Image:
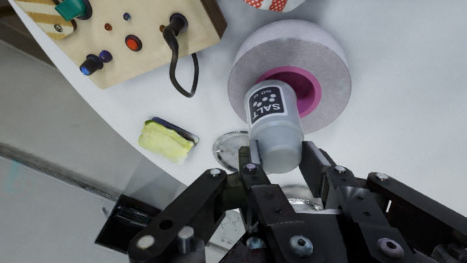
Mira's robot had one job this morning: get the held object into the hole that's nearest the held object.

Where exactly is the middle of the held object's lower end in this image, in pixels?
[269, 101]
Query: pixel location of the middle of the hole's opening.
[285, 95]
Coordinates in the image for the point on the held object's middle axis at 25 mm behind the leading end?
[272, 119]
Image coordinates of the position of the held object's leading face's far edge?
[268, 122]
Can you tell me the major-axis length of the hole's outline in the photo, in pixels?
57 px
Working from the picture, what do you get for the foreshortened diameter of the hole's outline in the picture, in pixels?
45 px
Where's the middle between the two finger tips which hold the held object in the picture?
[277, 152]
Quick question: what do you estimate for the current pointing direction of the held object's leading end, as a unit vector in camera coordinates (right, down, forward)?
[0.01, -0.66, 0.75]
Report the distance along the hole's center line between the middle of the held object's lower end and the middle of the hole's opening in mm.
5 mm
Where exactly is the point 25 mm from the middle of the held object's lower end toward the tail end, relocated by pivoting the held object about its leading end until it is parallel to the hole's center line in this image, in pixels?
[267, 121]
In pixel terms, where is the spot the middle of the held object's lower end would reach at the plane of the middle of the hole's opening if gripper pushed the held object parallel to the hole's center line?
[270, 98]
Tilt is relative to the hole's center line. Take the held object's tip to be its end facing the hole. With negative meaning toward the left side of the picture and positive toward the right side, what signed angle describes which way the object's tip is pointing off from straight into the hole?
-10.0°
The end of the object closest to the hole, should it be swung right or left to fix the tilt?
It should be swung right.
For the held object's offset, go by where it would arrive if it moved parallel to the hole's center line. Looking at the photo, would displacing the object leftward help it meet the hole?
No
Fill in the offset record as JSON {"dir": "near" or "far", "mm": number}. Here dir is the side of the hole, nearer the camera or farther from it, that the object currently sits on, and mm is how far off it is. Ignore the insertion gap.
{"dir": "far", "mm": 4}
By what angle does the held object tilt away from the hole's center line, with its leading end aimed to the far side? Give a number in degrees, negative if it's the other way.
4.7
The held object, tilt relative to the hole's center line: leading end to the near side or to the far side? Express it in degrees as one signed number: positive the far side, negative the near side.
4.7
